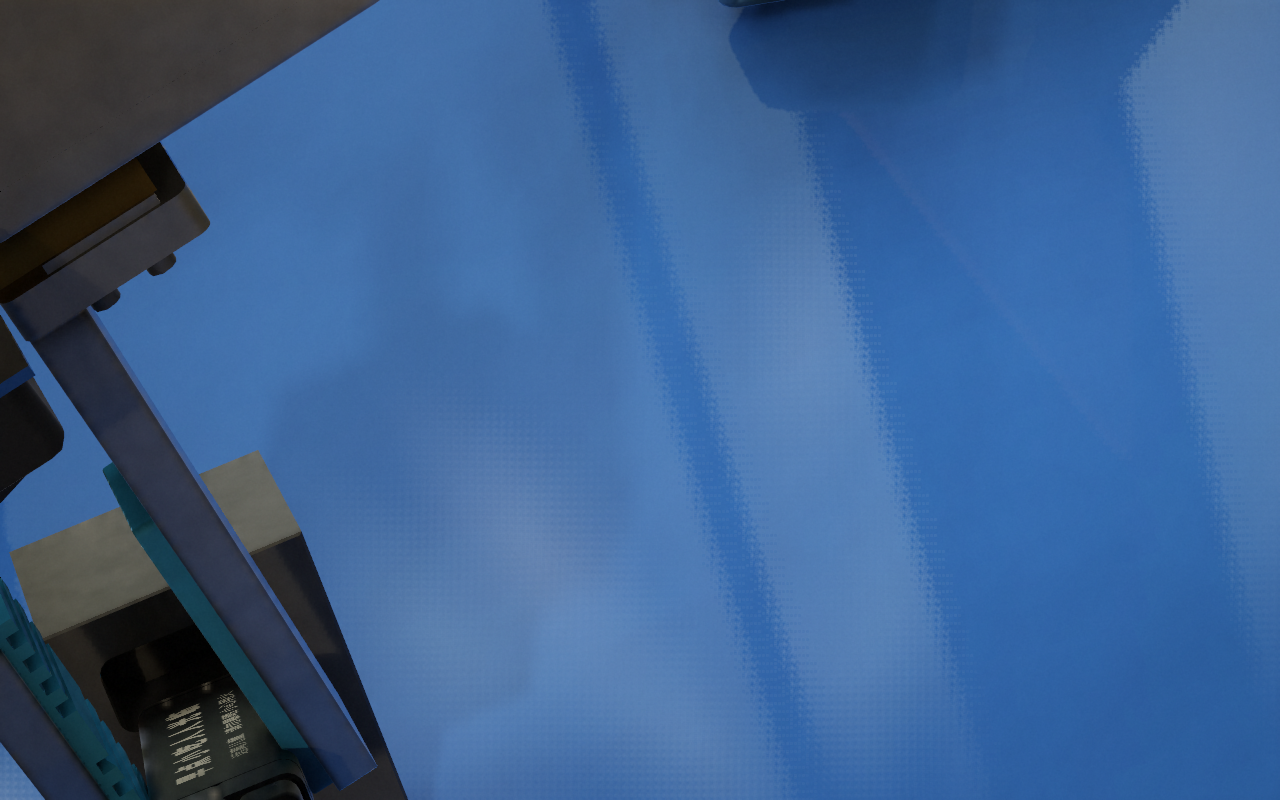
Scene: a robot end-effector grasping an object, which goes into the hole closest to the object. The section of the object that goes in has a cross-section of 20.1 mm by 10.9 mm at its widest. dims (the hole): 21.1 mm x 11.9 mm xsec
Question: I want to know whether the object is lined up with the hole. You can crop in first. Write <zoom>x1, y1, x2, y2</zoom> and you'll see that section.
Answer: <zoom>40, 390, 450, 800</zoom>
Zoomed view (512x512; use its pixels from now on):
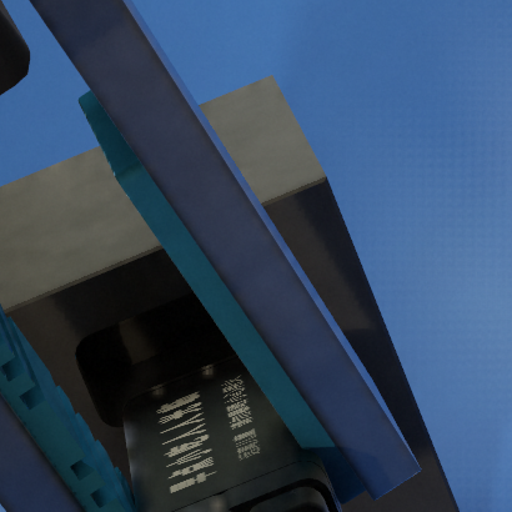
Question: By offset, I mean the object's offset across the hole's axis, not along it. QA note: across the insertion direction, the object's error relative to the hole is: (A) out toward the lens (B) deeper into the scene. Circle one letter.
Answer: B
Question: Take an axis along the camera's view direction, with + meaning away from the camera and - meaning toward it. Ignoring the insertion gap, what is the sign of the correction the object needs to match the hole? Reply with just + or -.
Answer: -
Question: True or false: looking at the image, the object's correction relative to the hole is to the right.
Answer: False
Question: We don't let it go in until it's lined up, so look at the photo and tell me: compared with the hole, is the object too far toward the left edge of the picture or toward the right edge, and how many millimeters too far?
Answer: Toward the right edge, 1.8 mm
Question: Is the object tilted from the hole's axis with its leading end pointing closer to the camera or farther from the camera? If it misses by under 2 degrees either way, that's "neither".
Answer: farther
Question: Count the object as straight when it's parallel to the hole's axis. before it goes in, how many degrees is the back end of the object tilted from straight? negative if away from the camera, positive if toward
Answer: +10°
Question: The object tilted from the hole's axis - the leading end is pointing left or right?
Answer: right
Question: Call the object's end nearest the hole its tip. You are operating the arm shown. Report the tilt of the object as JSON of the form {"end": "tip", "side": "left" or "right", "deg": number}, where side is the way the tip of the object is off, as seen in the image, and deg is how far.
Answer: {"end": "tip", "side": "right", "deg": 2}
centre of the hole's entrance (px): (174, 352)
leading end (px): (216, 410)
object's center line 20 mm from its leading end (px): (225, 449)
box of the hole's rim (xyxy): [68, 270, 280, 434]
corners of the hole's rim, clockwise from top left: (68, 343), (243, 270), (280, 362), (106, 434)
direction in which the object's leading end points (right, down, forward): [-0.14, -0.14, 0.98]
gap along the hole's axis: 3.1 mm
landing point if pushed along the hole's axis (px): (212, 401)
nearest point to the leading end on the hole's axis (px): (178, 362)
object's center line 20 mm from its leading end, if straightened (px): (243, 475)
